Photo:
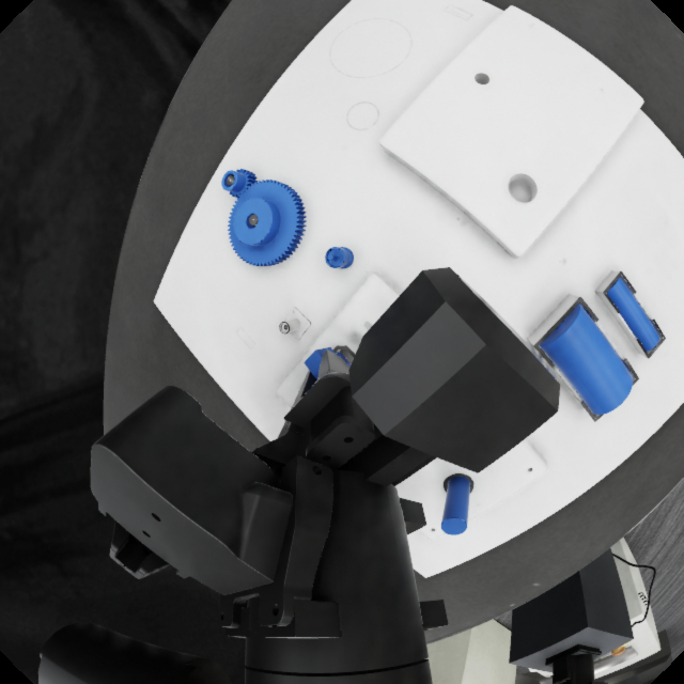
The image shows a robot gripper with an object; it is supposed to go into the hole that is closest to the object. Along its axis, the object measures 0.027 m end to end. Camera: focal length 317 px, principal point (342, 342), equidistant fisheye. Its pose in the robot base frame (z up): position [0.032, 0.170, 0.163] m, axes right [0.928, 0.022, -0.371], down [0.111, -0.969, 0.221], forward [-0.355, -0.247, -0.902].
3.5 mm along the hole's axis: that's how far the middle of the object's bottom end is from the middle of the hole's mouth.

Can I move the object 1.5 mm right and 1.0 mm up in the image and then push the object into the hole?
No. Tilt the object's tail end 8.5° right and 6.6° down in the image, pivoting on its leading end. Then make that move, and push it straight in.
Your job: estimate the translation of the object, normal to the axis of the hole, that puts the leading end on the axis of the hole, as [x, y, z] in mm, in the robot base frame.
[1.5, 1.0, 0.0]
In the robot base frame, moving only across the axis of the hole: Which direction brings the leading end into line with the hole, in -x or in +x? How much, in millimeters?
1.5 mm +x
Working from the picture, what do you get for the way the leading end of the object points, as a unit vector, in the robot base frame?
[0.15, -0.11, -0.98]
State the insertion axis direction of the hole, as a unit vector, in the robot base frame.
[0.00, 0.00, -1.00]
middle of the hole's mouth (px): (347, 360)
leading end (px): (343, 363)
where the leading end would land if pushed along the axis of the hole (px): (345, 362)
